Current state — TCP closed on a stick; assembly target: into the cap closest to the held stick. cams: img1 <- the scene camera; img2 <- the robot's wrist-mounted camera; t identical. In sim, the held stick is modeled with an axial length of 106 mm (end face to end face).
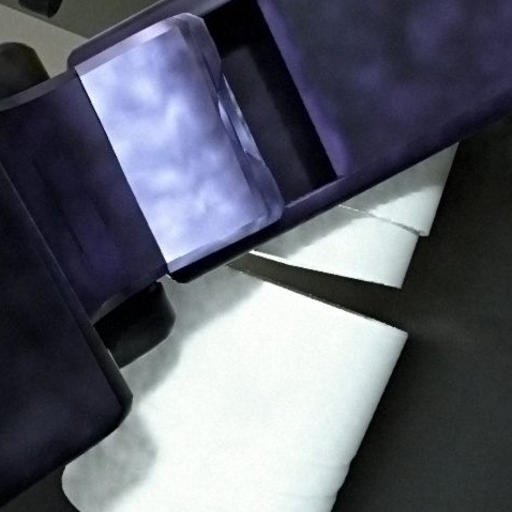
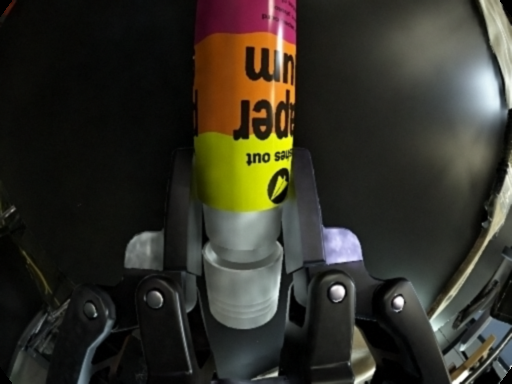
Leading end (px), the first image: (288, 264)
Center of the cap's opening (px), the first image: (277, 283)
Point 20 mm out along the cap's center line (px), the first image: (348, 104)
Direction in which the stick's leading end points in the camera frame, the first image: [-0.24, 0.95, 0.22]
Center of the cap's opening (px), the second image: (242, 248)
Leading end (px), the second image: (243, 242)
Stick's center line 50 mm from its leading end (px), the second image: (243, 98)
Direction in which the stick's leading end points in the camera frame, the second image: [-0.02, 0.93, 0.37]
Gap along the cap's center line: 2.4 mm
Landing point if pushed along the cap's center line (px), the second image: (243, 247)
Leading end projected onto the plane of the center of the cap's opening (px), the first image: (280, 284)

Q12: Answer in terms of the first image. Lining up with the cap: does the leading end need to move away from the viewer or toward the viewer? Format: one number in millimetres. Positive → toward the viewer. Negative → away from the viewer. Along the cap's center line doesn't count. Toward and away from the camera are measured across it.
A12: -0.1

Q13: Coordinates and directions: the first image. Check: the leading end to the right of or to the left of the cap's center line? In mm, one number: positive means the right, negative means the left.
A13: 0.4

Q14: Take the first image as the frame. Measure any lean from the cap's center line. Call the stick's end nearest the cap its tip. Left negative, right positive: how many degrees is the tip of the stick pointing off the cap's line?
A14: 6°

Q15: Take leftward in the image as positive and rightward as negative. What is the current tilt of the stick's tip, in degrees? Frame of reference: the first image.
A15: -6°
